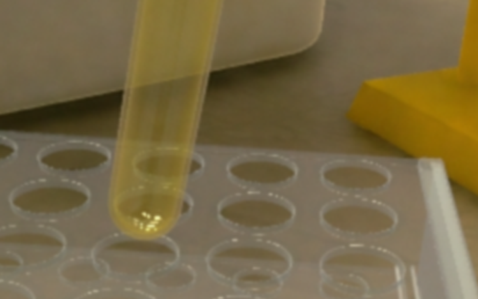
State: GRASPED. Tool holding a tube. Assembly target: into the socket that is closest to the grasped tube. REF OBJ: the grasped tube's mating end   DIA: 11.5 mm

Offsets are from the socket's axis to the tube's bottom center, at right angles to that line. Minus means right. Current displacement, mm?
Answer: -0.7 mm
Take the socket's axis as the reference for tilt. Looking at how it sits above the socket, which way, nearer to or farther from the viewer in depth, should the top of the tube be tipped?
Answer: Toward the viewer
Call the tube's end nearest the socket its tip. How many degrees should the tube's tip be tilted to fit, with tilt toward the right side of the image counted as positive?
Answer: 11°
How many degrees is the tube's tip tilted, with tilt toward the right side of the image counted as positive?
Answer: -11°
